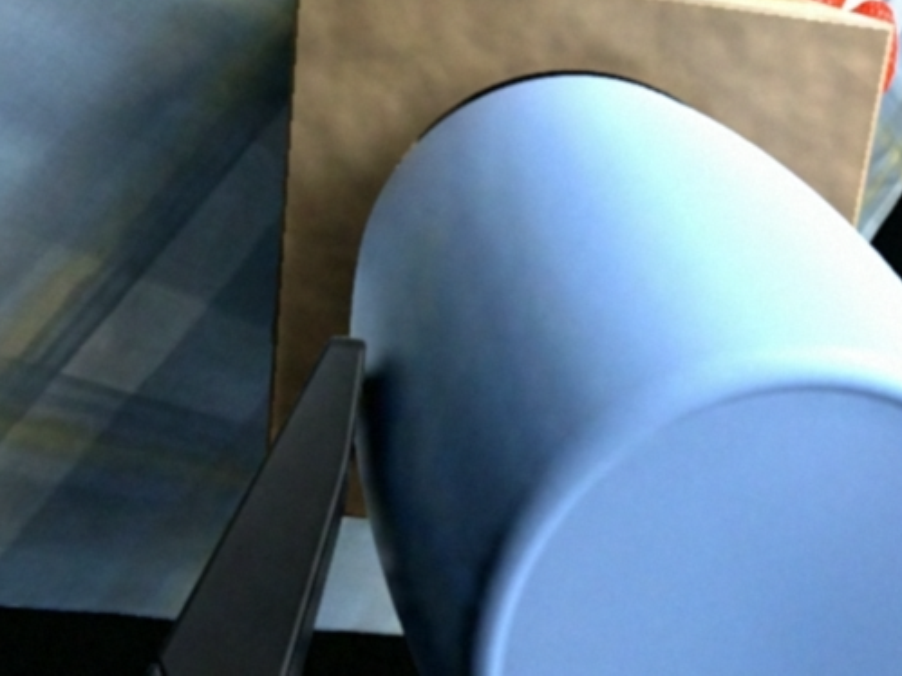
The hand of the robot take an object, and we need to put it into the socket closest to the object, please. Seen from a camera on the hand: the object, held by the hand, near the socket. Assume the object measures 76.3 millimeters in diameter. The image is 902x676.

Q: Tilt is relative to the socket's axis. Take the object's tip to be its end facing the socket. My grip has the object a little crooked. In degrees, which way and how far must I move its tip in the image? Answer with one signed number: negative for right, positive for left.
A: -10°
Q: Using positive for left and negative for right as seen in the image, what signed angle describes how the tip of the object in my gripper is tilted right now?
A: 10°
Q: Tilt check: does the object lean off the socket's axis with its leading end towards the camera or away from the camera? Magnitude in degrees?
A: Away, 4 degrees
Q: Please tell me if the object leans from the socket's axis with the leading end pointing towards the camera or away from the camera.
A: Away
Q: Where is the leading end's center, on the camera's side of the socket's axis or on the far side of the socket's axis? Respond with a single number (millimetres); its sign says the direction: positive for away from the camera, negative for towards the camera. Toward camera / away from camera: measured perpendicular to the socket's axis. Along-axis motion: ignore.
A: -0.5
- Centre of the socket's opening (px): (572, 268)
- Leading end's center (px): (572, 284)
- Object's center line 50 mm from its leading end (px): (631, 387)
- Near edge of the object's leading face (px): (580, 75)
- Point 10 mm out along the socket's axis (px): (571, 285)
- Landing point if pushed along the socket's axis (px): (573, 265)
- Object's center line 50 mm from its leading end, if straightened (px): (565, 412)
